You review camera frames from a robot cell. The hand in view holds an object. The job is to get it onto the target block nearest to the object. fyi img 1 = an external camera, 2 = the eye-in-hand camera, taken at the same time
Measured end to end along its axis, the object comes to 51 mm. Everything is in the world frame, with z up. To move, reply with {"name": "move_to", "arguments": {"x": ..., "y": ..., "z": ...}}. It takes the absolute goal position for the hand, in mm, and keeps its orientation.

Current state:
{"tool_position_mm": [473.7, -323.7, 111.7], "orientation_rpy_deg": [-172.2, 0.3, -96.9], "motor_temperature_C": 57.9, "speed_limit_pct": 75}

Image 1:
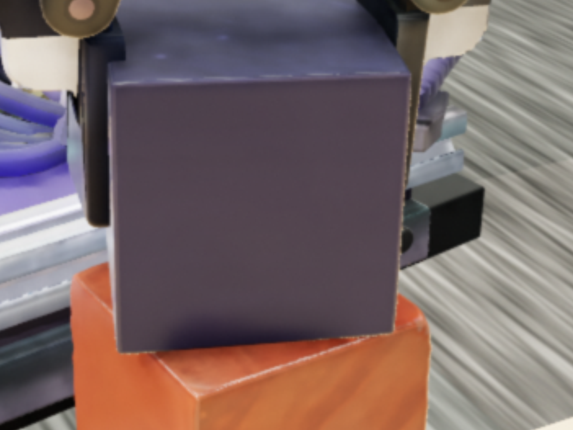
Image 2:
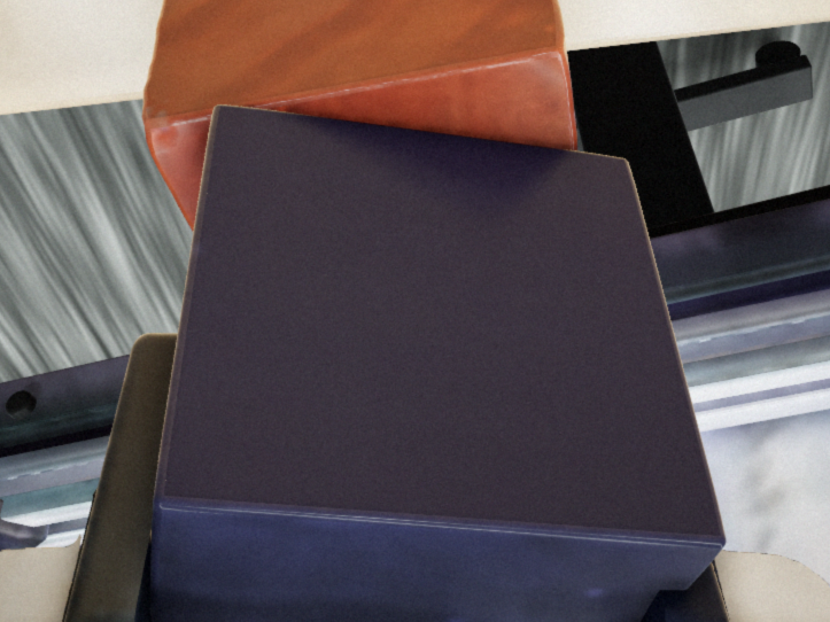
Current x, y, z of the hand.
[473.7, -323.7, 111.7]

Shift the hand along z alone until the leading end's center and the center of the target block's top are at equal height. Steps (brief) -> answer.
Now at [473.7, -323.7, 111.7]
Move by [0.0, 0.0, -0.9]
x: 473.7 + 0.0 = 473.7
y: -323.7 + 0.0 = -323.7
z: 111.7 - 0.9 = 110.8
Final answer: {"name": "move_to", "arguments": {"x": 473.7, "y": -323.7, "z": 110.8}}
